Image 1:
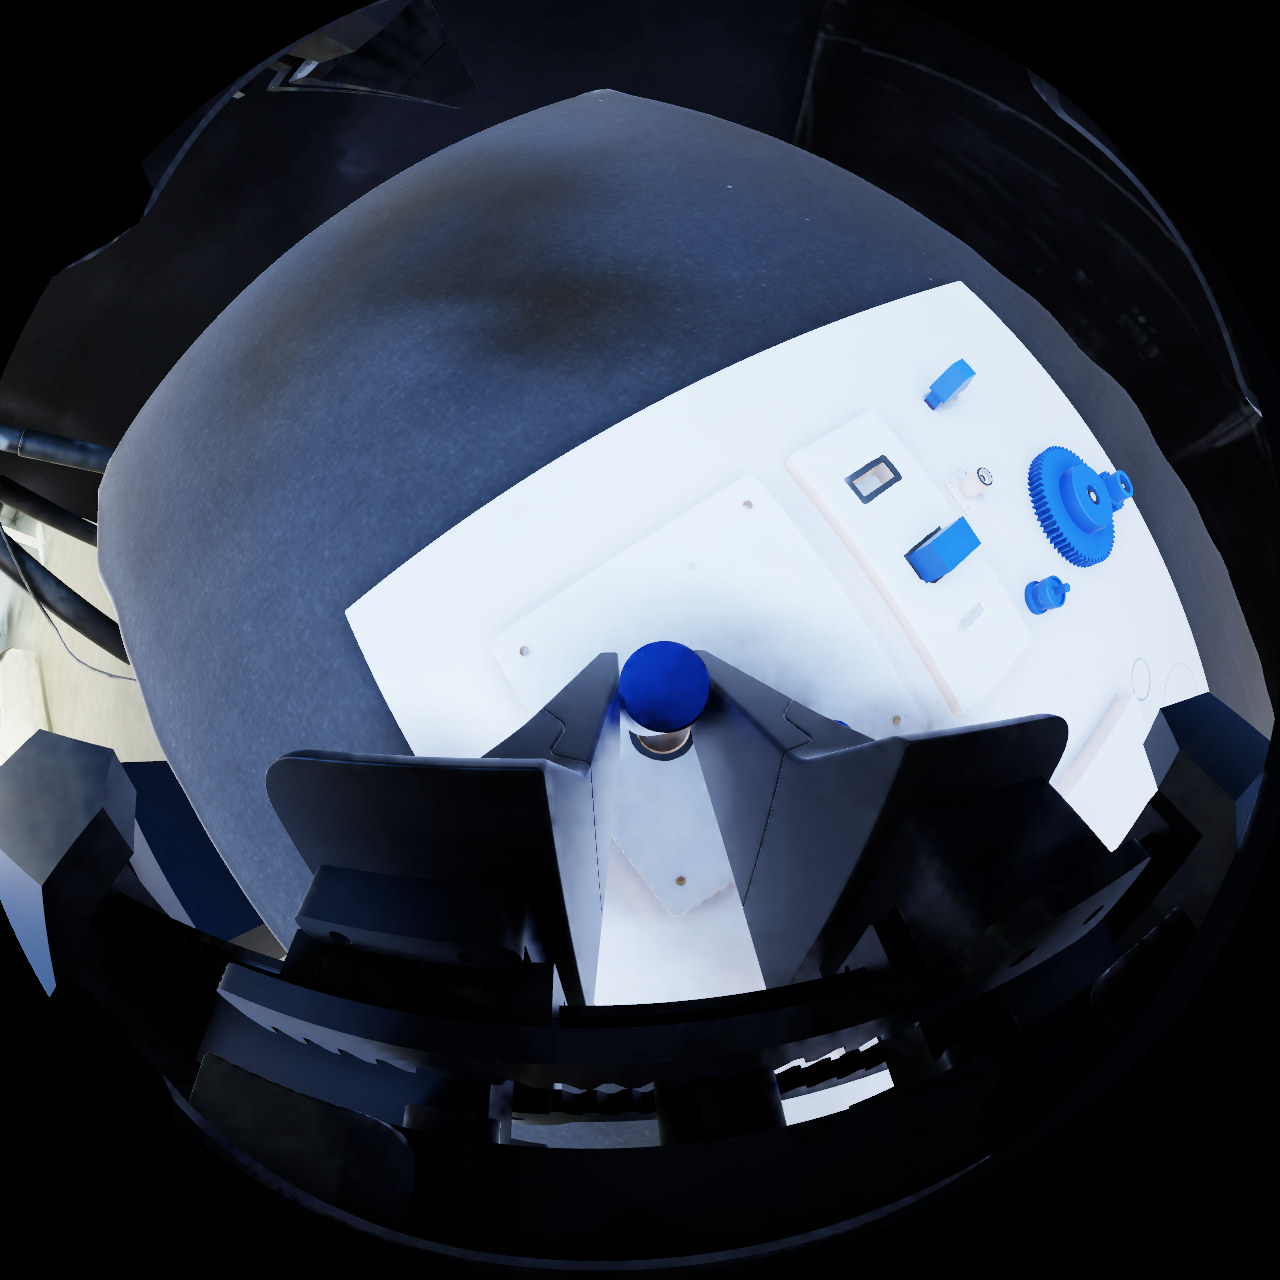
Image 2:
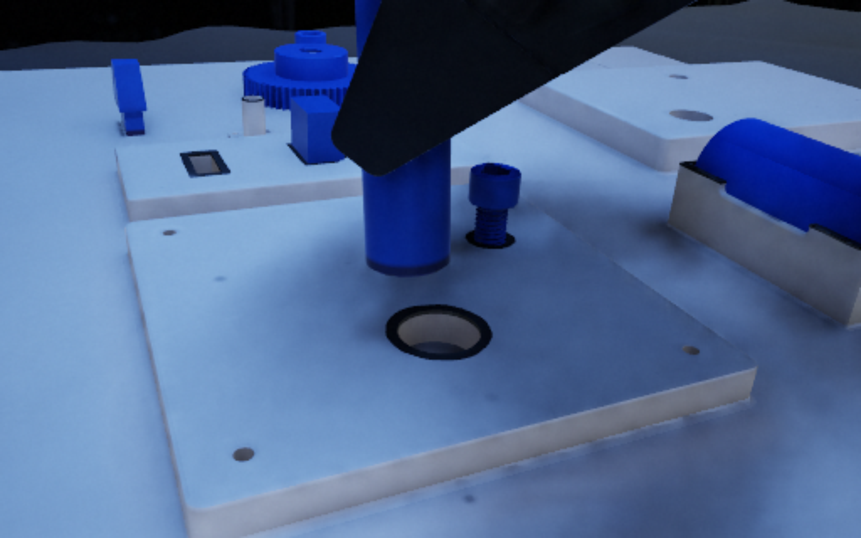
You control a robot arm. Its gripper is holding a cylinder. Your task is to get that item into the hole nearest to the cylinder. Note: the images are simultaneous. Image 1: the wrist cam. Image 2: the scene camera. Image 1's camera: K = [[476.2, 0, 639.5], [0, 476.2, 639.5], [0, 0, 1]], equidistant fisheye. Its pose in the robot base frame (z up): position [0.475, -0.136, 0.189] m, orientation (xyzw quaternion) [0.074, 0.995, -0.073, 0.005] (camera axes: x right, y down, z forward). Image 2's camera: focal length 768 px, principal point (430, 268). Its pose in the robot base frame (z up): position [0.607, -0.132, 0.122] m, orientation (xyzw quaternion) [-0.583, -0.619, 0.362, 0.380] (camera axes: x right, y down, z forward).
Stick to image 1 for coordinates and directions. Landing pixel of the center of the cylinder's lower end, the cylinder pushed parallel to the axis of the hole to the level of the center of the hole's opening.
(647, 707)
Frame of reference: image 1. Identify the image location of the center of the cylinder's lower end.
(646, 706)
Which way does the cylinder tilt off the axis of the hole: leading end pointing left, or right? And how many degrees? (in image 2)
Right, 3.4 deg
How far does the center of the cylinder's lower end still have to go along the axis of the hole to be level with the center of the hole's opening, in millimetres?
17.4 mm
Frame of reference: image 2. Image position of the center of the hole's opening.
(439, 330)
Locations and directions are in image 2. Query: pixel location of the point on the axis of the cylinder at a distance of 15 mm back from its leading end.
(406, 185)
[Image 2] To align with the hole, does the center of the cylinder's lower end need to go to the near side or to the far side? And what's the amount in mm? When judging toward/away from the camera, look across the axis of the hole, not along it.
Far side, 4.0 mm
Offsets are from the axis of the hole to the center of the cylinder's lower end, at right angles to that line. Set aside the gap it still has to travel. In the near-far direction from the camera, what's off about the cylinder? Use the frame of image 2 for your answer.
It's too near the camera.
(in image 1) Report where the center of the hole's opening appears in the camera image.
(663, 726)
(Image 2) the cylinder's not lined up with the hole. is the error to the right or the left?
to the left
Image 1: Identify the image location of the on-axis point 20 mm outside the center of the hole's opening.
(665, 729)
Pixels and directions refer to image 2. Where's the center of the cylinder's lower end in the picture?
(408, 261)
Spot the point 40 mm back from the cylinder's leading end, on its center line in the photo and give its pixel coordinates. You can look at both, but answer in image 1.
(659, 691)
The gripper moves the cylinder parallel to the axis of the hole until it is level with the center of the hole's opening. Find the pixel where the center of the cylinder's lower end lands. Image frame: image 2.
(405, 339)
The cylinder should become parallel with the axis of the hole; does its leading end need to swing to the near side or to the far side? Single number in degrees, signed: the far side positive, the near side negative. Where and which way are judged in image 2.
4.5
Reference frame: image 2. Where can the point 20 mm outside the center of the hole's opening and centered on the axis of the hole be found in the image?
(444, 242)
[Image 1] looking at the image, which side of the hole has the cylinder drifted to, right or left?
left
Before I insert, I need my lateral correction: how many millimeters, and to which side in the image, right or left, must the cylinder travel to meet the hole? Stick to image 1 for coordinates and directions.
5.0 mm, right
